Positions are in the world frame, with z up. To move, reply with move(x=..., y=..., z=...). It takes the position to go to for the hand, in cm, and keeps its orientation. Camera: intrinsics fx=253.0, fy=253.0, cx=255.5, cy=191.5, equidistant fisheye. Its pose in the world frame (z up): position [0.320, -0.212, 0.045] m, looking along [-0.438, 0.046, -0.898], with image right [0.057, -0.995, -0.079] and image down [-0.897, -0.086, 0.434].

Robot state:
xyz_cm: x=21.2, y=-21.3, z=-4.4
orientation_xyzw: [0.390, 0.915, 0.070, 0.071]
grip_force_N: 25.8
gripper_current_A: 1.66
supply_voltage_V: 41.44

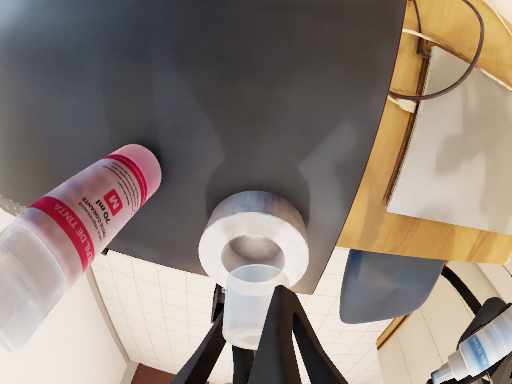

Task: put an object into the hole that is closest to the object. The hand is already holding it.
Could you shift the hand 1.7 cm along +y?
move(x=21.2, y=-19.6, z=-4.4)
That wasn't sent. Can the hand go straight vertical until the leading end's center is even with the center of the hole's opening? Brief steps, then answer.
Now at x=21.2, y=-21.3, z=-4.4
Move by x=0.0, y=0.0, z=-1.5
x: 21.2 + 0.0 = 21.2
y: -21.3 + 0.0 = -21.3
z: -4.4 - 1.5 = -5.9
So: move(x=21.2, y=-21.3, z=-5.9)
